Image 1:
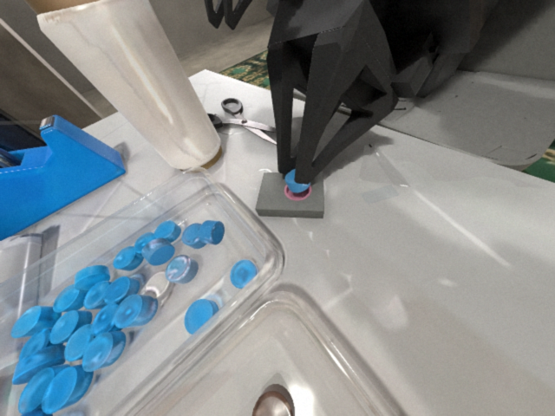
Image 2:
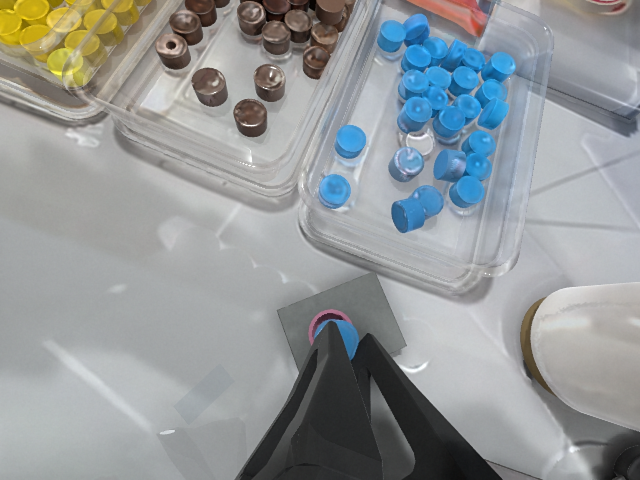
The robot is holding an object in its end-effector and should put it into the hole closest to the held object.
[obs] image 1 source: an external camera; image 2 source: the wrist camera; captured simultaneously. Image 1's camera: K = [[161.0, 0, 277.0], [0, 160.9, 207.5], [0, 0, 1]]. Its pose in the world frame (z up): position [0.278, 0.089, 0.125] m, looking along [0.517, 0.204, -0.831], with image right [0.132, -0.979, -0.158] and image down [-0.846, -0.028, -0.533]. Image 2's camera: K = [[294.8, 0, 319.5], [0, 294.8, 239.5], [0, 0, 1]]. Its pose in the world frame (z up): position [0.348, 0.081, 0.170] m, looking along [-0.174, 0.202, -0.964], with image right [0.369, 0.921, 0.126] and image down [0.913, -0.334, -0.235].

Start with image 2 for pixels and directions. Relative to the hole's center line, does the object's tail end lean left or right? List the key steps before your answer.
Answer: Leading end at (331, 338)
10 mm back along its center line: (340, 341)
If it were straight, that would be at (334, 340)
The difference has a component of 5.8 px right
At about 2.09 px/mm, that's 5.8 / 2.09 = 2.8 mm
Its tail end leans asin(2.8 / 10) = 16° that way, so its leading end points left
So: Right
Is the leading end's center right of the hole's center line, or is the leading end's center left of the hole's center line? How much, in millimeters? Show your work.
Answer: Leading end at (331, 338), hole at (331, 333)
Gap along the axis ≈ 2.9 mm
Pushed straight in, it lands at (330, 338)
Its miss has a component of 1.5 px left
Scale that way ≈ 1.92 px/mm
Offset = 1.5 / 1.92 = 0.8 mm
So: Left, 0.8 mm
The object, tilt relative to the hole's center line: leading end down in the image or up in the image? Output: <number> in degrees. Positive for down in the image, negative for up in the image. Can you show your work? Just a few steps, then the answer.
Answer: Leading end at (331, 338)
10 mm back along its center line: (340, 341)
If it were straight, that would be at (334, 340)
The difference has a component of 1.4 px down in the image
At about 2.23 px/mm, that's 1.4 / 2.23 = 0.6 mm
Its tail end leans asin(0.6 / 10) = 3° that way, so its leading end points up in the image
So: -3
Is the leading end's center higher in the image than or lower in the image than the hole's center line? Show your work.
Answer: Leading end at (331, 338), hole at (331, 333)
Gap along the axis ≈ 2.9 mm
Pushed straight in, it lands at (330, 338)
Its miss has a component of 5.0 px down in the image
Scale that way ≈ 2.04 px/mm
Offset = 5.0 / 2.04 = 2.5 mm
So: Lower
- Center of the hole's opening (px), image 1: (297, 189)
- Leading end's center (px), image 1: (299, 185)
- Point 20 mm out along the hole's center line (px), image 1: (296, 173)
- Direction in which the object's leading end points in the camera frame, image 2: [-0.39, 0.16, 0.91]
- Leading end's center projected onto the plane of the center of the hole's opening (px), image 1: (299, 187)
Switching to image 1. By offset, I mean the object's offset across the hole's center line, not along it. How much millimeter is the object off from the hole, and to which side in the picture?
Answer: 1.9 mm to the right
